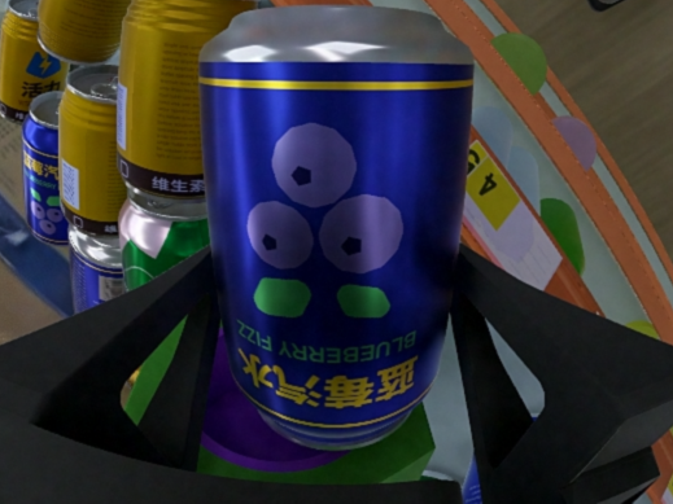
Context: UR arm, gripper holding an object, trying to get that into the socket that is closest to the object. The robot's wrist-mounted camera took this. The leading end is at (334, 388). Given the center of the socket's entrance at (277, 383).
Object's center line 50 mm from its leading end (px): (334, 266)
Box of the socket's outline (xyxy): [184, 324, 370, 461]
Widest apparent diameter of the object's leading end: 161 px
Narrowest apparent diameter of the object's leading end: 111 px
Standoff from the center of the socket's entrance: 7 mm
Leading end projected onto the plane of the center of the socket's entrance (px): (333, 399)
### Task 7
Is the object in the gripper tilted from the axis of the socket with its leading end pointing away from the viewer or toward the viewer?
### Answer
Toward
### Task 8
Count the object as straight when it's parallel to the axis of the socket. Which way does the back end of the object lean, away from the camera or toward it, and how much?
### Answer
Away from the camera, 3.9 degrees.
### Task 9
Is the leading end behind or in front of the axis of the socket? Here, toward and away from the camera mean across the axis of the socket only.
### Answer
In front
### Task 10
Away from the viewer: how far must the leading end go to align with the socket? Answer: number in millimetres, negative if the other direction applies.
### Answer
6
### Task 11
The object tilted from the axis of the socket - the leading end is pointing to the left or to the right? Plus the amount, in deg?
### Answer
Right, 4.3°
